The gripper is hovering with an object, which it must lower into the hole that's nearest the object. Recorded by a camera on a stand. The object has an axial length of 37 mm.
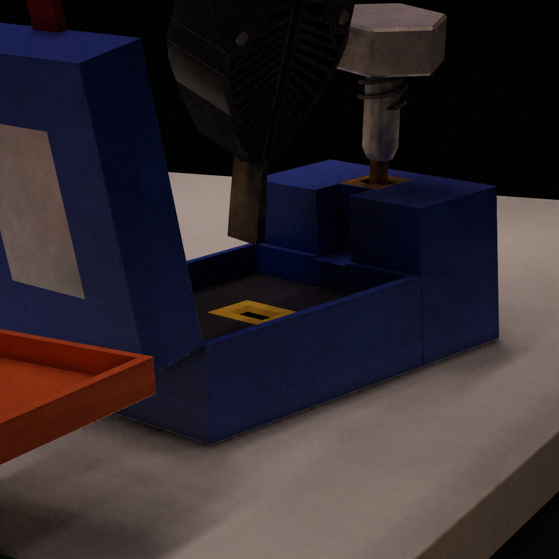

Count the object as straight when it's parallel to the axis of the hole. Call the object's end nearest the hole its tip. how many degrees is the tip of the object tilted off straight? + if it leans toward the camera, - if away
-7°
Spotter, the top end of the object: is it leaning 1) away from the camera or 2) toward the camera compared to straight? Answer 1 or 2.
2
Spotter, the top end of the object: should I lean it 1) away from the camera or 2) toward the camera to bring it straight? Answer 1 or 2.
1
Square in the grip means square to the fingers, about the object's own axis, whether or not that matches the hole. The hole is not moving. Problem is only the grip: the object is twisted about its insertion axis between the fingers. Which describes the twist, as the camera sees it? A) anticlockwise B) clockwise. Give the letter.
A
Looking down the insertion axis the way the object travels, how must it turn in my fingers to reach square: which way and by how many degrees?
Clockwise, 9 degrees
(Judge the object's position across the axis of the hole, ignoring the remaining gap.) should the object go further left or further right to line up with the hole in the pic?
further right
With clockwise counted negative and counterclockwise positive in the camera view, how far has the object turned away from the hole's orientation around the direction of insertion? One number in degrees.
+9°
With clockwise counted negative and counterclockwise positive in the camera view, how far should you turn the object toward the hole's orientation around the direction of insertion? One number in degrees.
-9°
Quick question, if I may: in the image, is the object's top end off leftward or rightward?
It is off 6° rightward.
